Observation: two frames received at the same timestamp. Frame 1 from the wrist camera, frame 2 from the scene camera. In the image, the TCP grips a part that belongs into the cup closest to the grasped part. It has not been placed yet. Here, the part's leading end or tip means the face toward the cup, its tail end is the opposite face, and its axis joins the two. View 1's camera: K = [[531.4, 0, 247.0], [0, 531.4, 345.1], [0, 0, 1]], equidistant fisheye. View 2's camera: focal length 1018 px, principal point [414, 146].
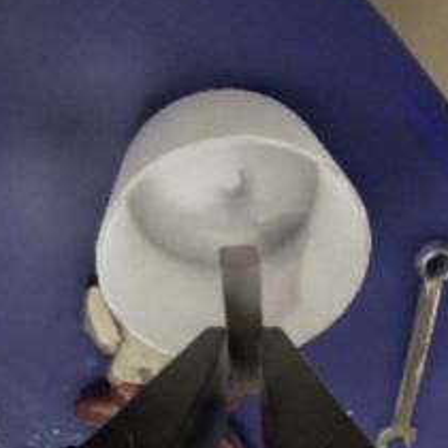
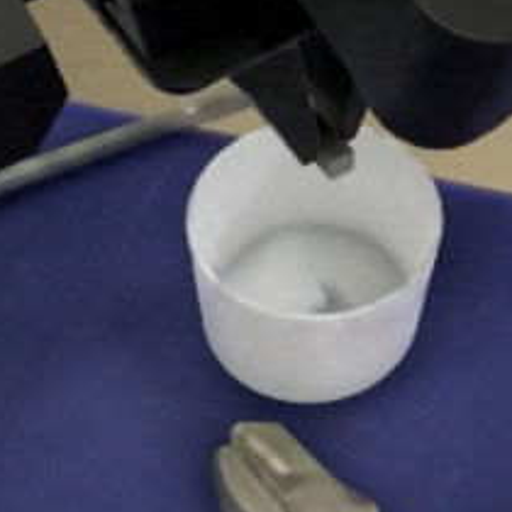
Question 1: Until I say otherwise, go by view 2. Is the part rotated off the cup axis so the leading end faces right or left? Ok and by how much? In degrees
0 deg

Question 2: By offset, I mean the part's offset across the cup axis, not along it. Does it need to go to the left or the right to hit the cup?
right

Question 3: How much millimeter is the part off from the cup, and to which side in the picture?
3.4 mm to the left

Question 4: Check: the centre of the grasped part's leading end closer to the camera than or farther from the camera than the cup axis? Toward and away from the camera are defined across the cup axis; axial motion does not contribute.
Farther

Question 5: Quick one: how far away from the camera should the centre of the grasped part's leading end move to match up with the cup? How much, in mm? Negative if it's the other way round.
-4.2
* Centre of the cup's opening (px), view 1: [235, 267]
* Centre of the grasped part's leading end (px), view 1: [241, 314]
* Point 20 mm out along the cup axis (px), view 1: [243, 321]
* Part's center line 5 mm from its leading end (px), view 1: [244, 330]
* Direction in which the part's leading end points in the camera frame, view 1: [-0.11, -0.67, 0.73]
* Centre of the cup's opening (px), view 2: [316, 210]
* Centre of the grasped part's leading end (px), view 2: [305, 134]
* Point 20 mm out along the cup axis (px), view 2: [318, 158]
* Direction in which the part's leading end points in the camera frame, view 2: [-0.08, 0.70, 0.71]
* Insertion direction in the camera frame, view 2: [-0.09, 0.69, 0.72]
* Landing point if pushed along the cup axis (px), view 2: [304, 198]
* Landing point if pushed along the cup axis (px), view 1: [232, 248]
